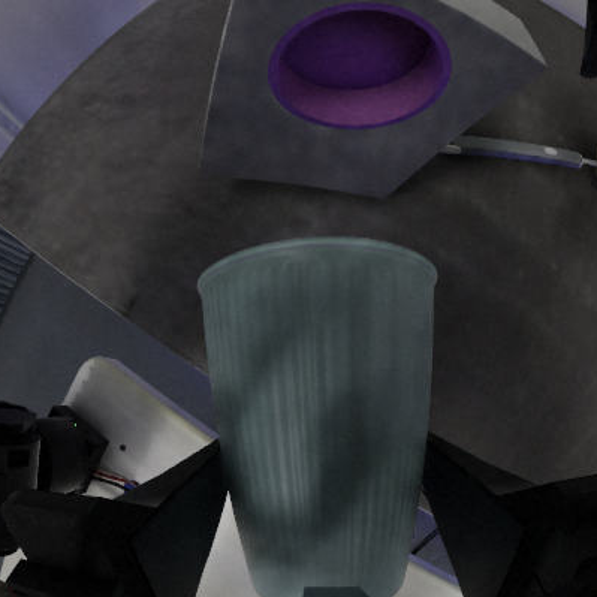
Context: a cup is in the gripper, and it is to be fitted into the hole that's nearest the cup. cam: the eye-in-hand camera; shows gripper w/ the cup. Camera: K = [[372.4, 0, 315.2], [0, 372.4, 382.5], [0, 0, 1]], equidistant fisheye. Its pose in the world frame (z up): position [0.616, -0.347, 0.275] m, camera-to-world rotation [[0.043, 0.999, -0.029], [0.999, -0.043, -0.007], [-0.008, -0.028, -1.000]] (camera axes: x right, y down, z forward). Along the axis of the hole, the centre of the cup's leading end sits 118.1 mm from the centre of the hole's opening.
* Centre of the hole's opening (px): [360, 74]
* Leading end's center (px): [316, 283]
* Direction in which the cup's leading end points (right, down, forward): [-0.04, -1.00, 0.03]
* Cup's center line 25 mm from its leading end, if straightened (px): [319, 354]
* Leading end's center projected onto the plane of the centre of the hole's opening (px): [305, 61]
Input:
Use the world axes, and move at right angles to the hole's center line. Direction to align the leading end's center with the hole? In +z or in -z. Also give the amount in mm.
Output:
10 mm -z
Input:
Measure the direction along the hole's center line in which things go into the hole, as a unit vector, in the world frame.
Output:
[-1.00, 0.00, 0.00]
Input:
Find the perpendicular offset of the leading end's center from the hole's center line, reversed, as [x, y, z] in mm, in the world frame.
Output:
[0.0, 27.1, -9.9]
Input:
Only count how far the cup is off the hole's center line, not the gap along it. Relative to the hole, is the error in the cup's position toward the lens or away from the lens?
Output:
Toward the lens
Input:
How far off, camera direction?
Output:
13 mm too close to the camera.
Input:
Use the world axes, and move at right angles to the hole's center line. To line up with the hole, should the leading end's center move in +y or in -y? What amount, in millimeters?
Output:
27 mm +y
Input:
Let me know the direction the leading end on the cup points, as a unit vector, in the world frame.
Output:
[-1.00, 0.00, 0.00]
